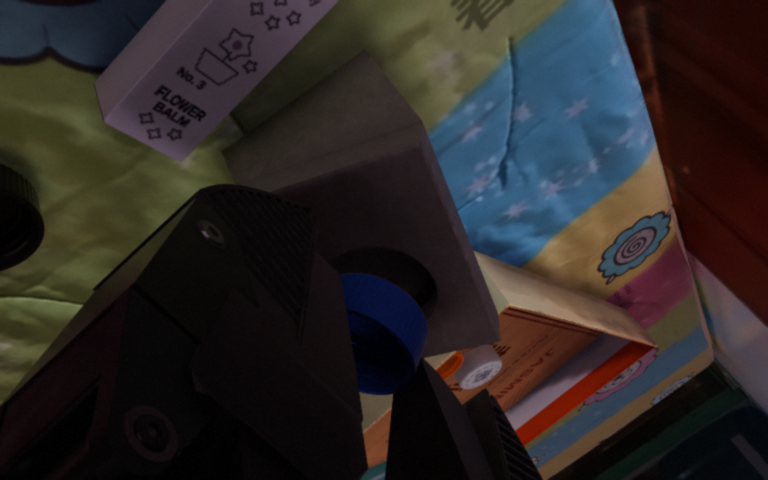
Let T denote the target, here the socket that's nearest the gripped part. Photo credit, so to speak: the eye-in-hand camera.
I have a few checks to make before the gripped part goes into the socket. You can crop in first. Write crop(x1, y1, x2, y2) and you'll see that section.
crop(260, 170, 500, 410)
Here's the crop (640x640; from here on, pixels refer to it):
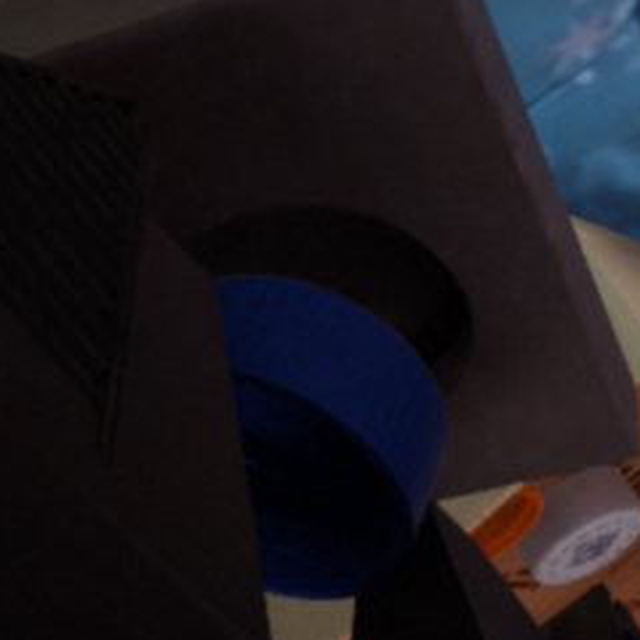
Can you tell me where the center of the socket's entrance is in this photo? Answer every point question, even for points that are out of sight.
[313, 332]
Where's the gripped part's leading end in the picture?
[303, 384]
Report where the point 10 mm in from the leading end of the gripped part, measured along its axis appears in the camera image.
[266, 457]
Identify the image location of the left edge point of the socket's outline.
[156, 309]
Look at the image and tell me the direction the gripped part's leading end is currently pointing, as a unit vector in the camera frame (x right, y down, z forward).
[0.34, -0.61, 0.71]
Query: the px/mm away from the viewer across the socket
7.1
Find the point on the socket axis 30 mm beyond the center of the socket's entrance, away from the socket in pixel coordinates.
[283, 549]
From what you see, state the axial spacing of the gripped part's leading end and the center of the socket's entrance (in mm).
10.3 mm
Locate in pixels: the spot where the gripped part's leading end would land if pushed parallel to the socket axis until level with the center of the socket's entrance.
[313, 317]
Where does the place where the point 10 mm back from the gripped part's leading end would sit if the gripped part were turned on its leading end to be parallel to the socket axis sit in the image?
[293, 455]
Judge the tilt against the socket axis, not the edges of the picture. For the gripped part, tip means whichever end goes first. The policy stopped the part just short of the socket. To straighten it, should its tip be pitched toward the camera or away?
Its tip should be pitched away from the camera.
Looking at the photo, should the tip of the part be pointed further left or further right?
It should be pointed further left.
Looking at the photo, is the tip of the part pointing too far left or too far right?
It's pointing too far right.
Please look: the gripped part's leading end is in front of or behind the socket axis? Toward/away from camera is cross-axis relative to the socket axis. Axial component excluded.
in front
